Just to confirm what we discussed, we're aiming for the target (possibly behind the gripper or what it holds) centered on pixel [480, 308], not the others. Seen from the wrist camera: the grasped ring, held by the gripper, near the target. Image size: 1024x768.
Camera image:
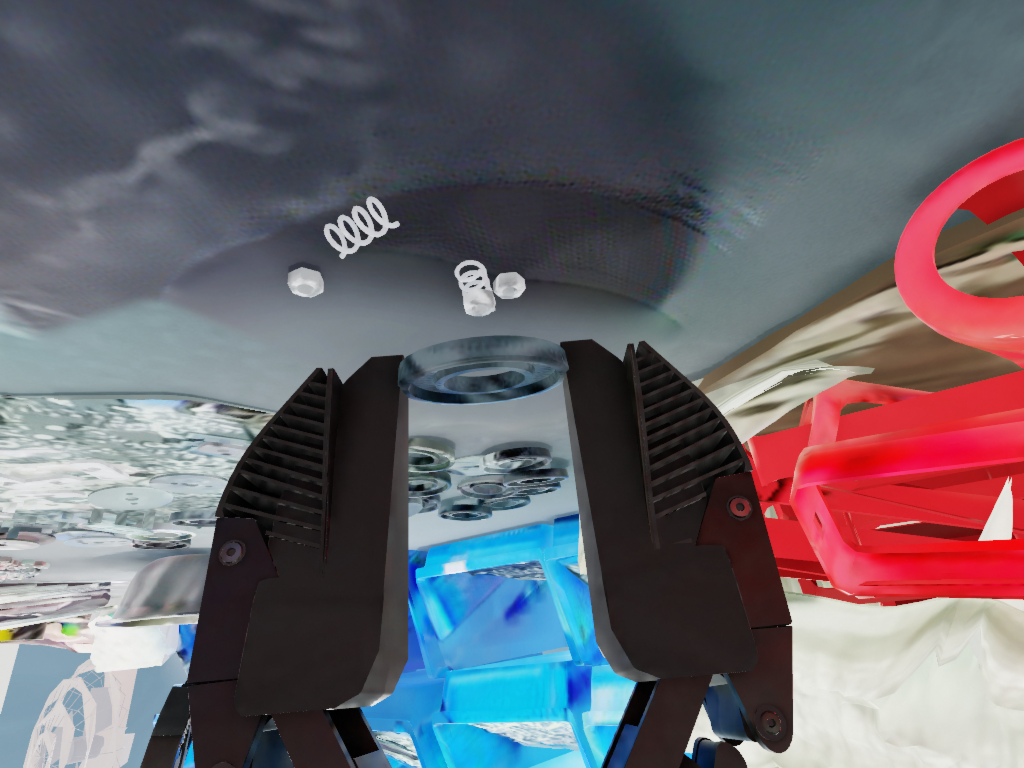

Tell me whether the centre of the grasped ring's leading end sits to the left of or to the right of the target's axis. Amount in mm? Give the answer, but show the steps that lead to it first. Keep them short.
Leading end at [483, 364], target at [480, 308]
Gap along the axis ≈ 20.3 mm
Pushed straight on, it lands at [478, 304]
Its miss has a component of 1.7 px to the left
Scale that way ≈ 3.32 px/mm
Offset = 1.7 / 3.32 = 0.5 mm
Final answer: left, 0.5 mm
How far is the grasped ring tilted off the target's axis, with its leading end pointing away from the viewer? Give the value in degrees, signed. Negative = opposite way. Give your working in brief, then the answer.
Leading end at [483, 364]
10 mm back along its center line: [486, 399]
If it were straight, that would be at [485, 397]
The difference has a component of 2.5 px away from the viewer
At about 1.43 px/mm, that's 2.5 / 1.43 = 1.7 mm
Its tail end leans asin(1.7 / 10) = 10° that way, so its leading end points toward the viewer
Final answer: -10
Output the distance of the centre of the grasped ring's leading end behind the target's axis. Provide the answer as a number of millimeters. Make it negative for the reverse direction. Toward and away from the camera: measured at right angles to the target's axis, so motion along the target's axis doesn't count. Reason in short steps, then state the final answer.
Leading end at [483, 364], target at [480, 308]
Gap along the axis ≈ 20.3 mm
Pushed straight on, it lands at [478, 304]
Its miss has a component of 4.3 px toward the viewer
Scale that way ≈ 1.84 px/mm
Offset = 4.3 / 1.84 = 2.3 mm
Final answer: -2.3
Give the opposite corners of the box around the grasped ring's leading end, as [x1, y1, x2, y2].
[398, 335, 565, 387]
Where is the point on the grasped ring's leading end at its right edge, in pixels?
[565, 357]
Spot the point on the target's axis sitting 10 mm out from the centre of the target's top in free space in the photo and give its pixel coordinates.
[482, 337]
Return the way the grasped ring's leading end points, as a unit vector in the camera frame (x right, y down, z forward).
[-0.10, -0.96, 0.25]
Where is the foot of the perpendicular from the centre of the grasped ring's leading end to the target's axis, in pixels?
[485, 368]
